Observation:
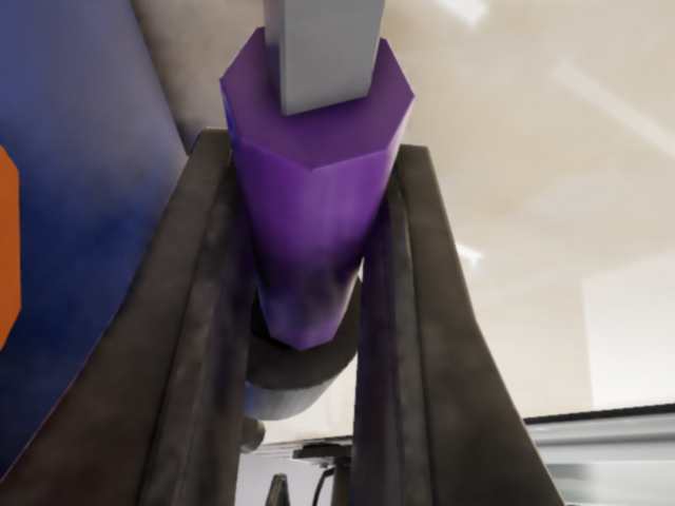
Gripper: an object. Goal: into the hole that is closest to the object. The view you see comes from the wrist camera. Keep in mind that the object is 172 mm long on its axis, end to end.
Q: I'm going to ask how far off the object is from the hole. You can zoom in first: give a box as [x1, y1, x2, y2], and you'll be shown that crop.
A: [160, 200, 400, 440]
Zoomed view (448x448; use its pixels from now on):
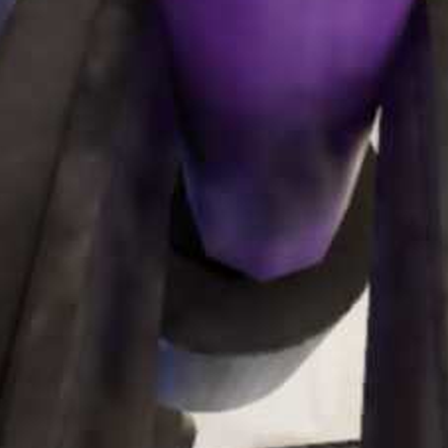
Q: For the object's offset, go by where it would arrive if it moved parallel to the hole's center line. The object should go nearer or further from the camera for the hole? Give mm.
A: Further, 1.2 mm.
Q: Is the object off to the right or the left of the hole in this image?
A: The right
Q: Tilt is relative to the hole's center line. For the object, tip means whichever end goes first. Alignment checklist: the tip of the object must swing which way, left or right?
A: left
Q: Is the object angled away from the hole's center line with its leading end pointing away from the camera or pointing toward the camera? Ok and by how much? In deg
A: Away, 4°
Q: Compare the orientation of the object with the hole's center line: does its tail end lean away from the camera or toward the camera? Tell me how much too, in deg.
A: Toward, 4°
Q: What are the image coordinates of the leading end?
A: x=267, y=203
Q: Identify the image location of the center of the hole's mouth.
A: x=238, y=197
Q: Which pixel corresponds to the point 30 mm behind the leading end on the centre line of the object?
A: x=276, y=78
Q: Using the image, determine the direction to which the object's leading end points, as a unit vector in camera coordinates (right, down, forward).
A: [-0.08, 0.38, 0.92]
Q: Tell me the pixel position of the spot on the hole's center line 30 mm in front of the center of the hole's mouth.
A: x=278, y=64
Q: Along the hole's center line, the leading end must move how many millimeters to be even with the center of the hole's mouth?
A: 4.3 mm
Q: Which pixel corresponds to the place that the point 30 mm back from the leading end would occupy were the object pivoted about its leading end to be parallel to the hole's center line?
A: x=322, y=65
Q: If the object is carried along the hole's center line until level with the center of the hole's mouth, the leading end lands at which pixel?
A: x=262, y=217
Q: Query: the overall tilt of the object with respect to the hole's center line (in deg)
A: 6°
